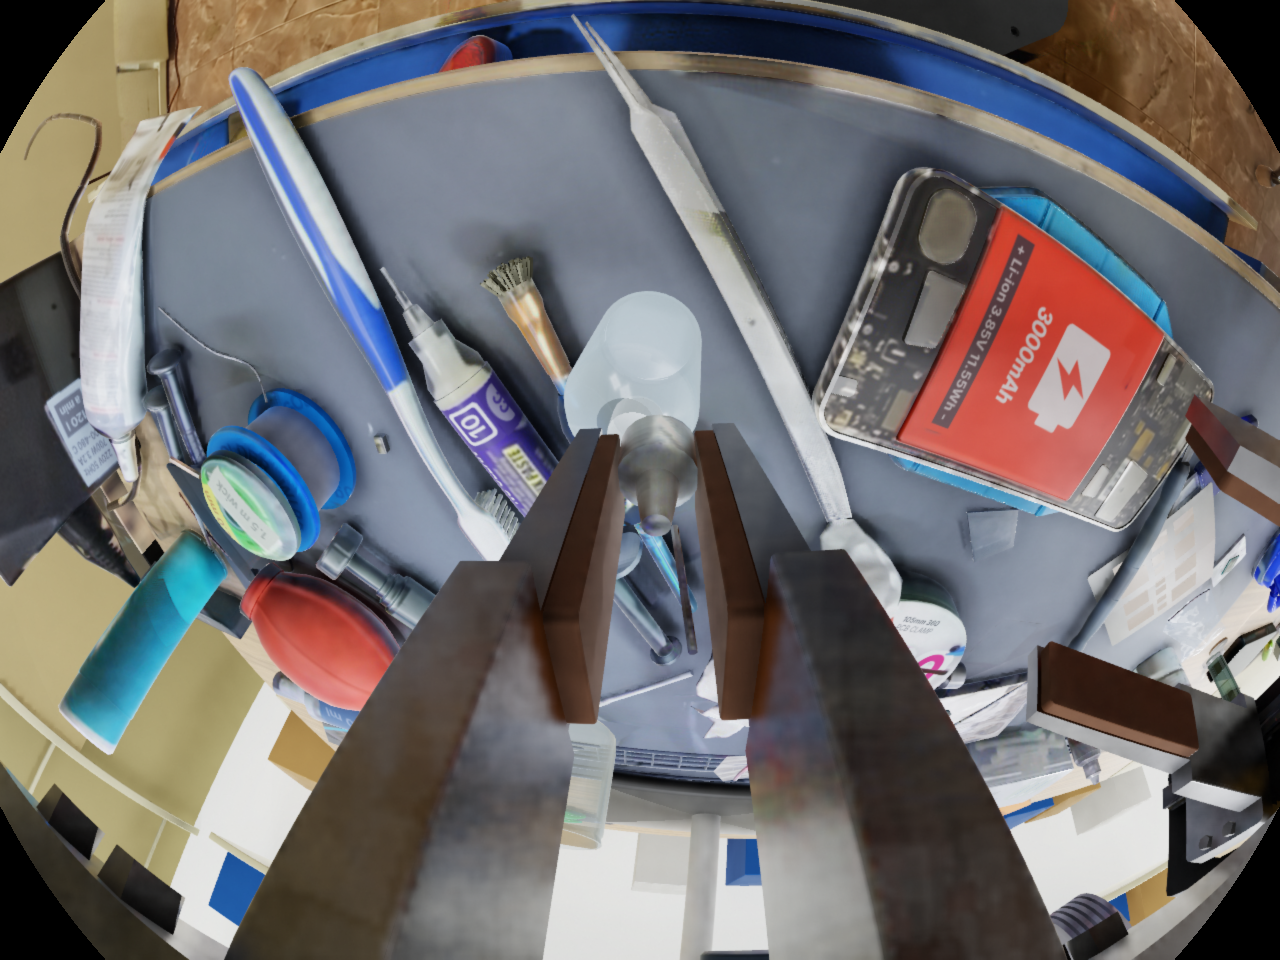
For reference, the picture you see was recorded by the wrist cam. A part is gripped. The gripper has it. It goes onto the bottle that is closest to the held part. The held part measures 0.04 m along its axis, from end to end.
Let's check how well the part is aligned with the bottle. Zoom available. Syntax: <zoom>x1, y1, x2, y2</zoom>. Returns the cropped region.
<zoom>500, 390, 710, 600</zoom>
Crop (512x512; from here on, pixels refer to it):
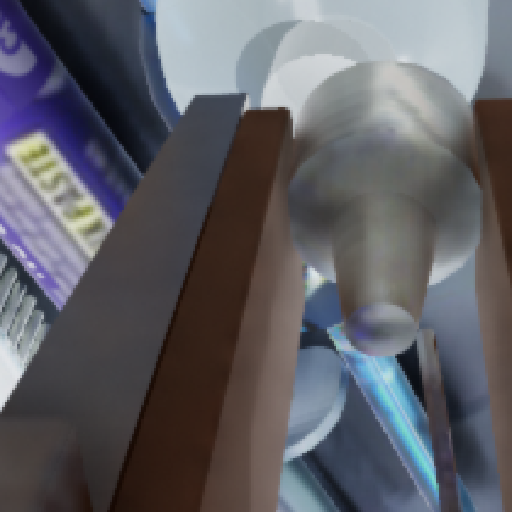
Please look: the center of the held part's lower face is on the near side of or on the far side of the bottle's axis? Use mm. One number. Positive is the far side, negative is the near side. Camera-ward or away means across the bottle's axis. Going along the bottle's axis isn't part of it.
-1
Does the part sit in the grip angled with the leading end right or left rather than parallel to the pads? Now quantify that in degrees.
1 degree right
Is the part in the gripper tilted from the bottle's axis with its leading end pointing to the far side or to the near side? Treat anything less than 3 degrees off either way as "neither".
neither
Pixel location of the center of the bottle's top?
(326, 112)
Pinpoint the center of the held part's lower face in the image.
(386, 141)
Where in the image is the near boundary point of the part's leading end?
(402, 60)
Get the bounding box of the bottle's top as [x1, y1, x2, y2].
[260, 54, 393, 167]
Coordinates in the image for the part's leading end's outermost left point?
(294, 127)
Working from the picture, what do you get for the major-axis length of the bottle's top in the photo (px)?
133
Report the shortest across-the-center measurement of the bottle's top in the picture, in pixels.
111
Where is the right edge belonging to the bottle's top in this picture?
(393, 124)
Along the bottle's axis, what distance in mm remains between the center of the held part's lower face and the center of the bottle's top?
3 mm
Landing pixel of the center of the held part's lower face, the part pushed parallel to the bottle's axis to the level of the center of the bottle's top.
(390, 115)
